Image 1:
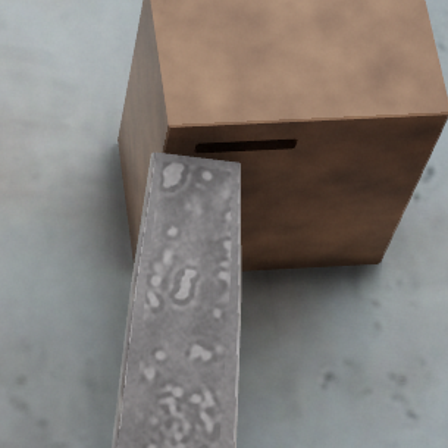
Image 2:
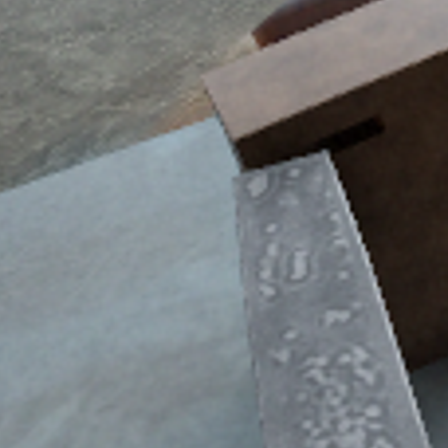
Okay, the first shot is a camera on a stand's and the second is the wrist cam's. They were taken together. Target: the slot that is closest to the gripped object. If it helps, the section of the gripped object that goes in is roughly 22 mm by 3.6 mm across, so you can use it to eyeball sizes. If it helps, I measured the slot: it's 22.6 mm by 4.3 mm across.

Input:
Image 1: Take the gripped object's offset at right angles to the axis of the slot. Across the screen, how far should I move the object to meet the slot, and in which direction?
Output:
11.1 mm to the right
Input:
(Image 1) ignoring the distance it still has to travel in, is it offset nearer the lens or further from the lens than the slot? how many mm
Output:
nearer the lens, 3.8 mm
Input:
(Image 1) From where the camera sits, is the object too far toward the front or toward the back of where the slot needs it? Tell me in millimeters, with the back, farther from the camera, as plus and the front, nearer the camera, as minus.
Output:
-3.8 mm
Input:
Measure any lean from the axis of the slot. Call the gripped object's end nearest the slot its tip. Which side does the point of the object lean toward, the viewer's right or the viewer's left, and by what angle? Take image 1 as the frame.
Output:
The viewer's right, 12°
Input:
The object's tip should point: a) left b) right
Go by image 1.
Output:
a
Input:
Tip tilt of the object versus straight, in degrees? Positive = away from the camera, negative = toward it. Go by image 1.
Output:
-13°
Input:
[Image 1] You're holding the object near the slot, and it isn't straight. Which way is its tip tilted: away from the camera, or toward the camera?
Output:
toward
